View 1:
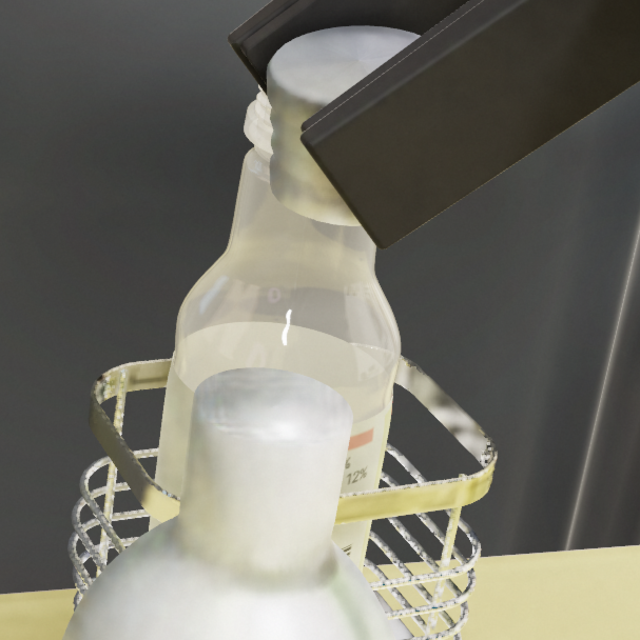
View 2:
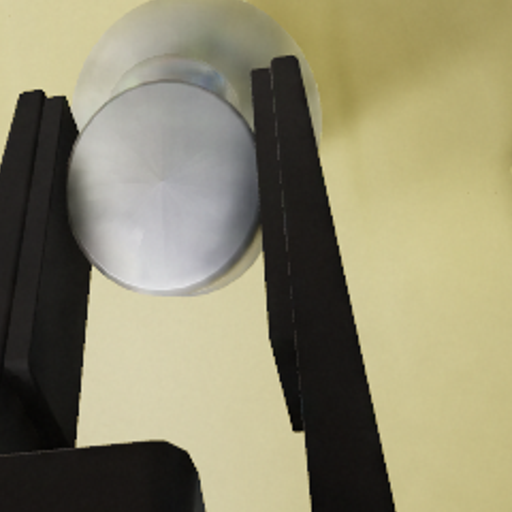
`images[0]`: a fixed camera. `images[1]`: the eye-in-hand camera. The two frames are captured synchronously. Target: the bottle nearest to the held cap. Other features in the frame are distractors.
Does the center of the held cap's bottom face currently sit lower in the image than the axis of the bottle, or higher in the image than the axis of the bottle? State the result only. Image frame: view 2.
Lower
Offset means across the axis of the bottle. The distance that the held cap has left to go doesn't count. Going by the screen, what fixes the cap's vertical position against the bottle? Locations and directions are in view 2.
Bring it higher
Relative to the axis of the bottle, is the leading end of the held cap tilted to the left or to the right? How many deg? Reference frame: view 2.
4° right
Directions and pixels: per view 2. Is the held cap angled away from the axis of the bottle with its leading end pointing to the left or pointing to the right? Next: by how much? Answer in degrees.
4° right
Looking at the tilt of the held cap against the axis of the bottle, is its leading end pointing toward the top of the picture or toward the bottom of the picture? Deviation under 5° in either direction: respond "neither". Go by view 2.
Down
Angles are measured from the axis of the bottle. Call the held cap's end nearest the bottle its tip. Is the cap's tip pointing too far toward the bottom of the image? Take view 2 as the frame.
Yes
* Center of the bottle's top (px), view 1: (273, 406)
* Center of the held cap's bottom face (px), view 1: (358, 186)
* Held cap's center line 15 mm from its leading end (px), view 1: (358, 103)
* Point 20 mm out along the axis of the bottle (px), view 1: (289, 300)
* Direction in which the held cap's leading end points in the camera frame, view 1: [0.04, 0.84, 0.55]
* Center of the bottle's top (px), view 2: (170, 123)
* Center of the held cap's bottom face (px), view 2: (187, 196)
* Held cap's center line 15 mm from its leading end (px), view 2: (171, 187)
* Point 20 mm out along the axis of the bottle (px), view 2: (158, 125)
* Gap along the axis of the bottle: 37.8 mm
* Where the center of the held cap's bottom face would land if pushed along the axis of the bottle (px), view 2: (204, 178)
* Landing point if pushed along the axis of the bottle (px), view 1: (324, 388)
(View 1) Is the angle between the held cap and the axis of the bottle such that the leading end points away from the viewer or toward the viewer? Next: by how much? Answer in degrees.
7° away
